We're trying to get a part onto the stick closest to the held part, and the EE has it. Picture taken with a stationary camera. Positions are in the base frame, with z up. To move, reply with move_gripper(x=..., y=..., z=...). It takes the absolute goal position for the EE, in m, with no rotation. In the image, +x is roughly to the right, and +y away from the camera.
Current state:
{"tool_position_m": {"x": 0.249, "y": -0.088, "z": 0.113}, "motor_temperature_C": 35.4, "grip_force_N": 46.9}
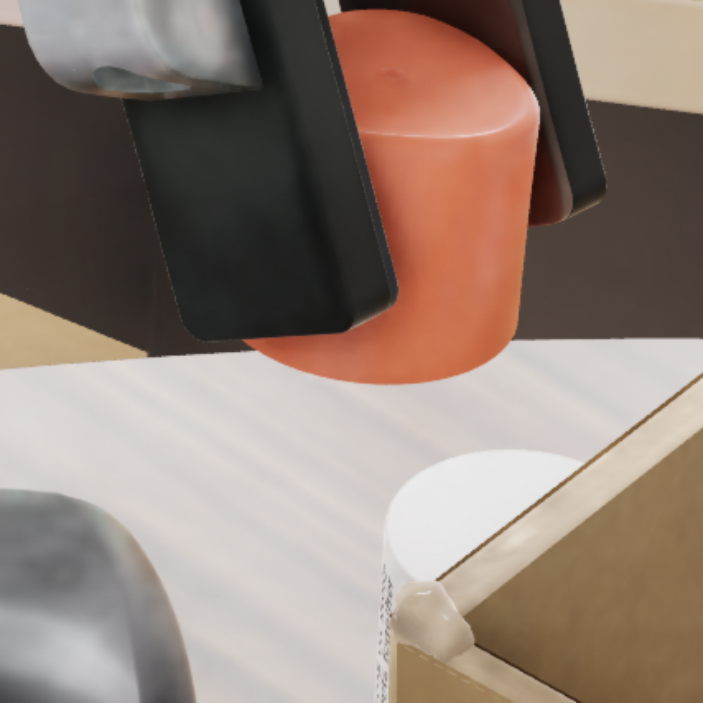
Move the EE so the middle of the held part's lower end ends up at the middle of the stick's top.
move_gripper(x=0.265, y=-0.085, z=0.085)
